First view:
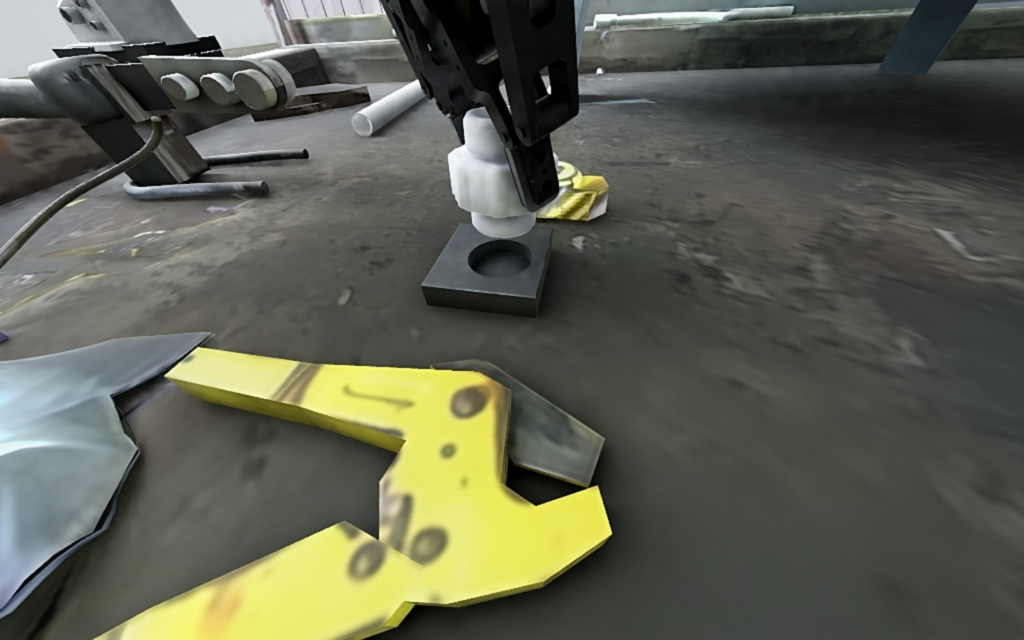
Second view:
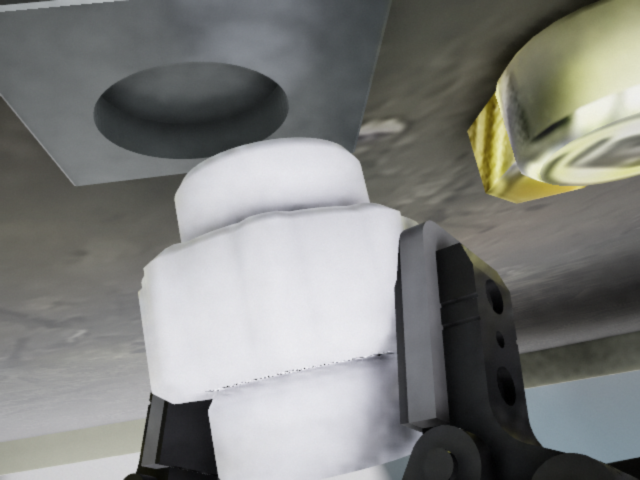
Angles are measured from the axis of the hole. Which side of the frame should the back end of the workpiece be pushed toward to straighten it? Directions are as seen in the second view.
Left
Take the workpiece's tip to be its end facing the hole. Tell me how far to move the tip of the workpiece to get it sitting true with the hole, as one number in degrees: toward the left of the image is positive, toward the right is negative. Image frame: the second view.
-3°
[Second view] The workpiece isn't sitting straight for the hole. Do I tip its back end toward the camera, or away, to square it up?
Toward
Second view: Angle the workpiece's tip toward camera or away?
away
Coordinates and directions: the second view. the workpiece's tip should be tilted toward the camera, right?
no
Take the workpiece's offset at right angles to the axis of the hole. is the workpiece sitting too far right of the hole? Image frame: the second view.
yes
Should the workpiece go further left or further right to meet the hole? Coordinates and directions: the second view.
left
